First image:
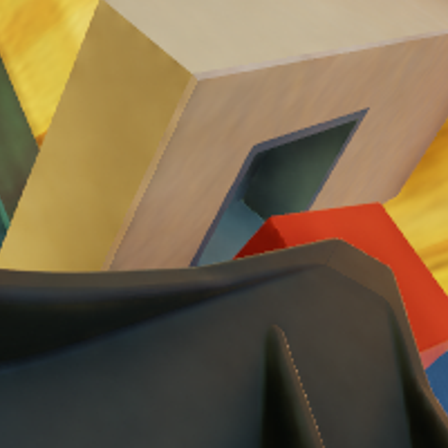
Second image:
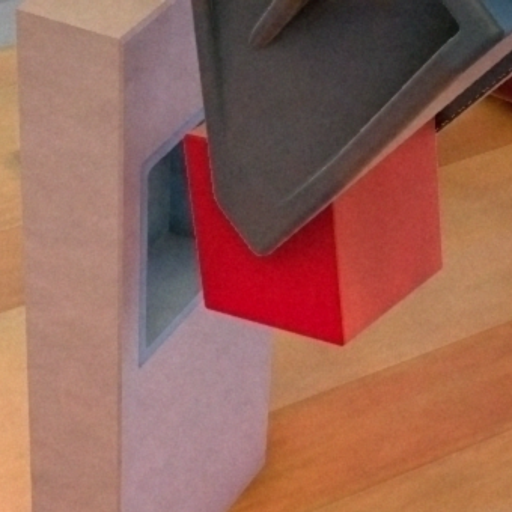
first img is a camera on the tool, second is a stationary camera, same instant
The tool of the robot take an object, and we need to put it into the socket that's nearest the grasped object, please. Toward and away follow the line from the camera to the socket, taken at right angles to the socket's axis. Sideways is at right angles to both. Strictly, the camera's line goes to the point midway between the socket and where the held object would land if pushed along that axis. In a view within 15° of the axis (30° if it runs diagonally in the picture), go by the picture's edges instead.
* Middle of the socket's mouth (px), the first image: (273, 203)
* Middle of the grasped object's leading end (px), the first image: (281, 258)
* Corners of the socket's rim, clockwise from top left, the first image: (256, 153), (358, 118), (286, 240), (178, 297)
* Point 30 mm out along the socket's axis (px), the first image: (395, 309)
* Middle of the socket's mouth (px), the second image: (195, 214)
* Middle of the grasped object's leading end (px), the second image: (246, 188)
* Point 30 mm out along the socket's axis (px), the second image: (357, 267)
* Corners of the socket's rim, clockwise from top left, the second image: (148, 170), (245, 79), (236, 252), (145, 350)
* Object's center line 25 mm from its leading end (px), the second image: (373, 218)
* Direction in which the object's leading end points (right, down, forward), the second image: [-0.77, -0.23, 0.60]
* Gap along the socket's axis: 10.0 mm
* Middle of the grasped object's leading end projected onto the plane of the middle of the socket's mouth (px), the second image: (193, 171)
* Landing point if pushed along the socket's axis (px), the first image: (241, 222)

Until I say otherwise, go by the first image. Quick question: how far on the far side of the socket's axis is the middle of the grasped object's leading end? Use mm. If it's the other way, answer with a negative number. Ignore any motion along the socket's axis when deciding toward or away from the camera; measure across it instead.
-7.0

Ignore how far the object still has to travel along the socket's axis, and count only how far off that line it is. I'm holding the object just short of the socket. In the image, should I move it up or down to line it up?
up

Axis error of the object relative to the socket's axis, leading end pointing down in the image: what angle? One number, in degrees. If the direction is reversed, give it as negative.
-14

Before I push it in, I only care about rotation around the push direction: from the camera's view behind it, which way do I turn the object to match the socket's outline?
Counterclockwise

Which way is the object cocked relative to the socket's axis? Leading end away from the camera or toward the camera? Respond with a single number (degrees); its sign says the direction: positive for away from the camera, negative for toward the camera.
4

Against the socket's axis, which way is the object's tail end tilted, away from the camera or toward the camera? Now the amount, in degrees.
Toward, 4°

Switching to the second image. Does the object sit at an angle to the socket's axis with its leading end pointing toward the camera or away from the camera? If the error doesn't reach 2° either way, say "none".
Away

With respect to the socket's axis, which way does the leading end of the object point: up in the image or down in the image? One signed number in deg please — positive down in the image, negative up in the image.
3
